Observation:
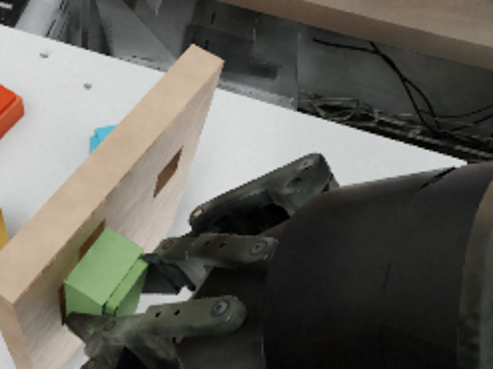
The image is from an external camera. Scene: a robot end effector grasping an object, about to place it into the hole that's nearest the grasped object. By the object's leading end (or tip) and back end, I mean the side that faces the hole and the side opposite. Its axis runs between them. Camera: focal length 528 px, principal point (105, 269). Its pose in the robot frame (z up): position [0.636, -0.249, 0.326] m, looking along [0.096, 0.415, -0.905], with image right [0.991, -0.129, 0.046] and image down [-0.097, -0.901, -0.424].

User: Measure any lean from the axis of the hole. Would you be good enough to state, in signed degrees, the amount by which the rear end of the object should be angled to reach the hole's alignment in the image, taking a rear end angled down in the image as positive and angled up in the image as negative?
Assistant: +2°
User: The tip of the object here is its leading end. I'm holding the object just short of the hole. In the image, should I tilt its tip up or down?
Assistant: Up
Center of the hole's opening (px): (81, 277)
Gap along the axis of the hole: 1.7 mm
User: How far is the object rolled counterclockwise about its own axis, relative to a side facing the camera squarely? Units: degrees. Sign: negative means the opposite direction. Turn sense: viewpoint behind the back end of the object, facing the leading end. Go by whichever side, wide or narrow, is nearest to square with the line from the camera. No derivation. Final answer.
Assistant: -20
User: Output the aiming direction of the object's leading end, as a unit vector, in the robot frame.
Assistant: [-0.75, 0.66, -0.01]
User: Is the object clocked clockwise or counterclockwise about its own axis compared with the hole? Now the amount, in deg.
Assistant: 0°
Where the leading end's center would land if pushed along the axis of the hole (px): (82, 281)
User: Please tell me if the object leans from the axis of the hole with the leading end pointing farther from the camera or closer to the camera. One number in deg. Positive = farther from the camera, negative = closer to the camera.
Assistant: 0
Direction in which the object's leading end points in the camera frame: [-0.83, -0.52, 0.21]
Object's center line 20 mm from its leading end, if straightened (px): (119, 306)
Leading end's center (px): (85, 283)
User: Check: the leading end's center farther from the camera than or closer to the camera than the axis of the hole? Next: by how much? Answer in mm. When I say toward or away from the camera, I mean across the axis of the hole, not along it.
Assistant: Can't tell exactly from this view: somewhere between 4.0 mm closer and 13.0 mm farther. A closer look or another angle would help.
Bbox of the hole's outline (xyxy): [56, 217, 105, 327]
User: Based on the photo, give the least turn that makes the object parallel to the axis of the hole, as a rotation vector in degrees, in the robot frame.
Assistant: [0, 0, -2]
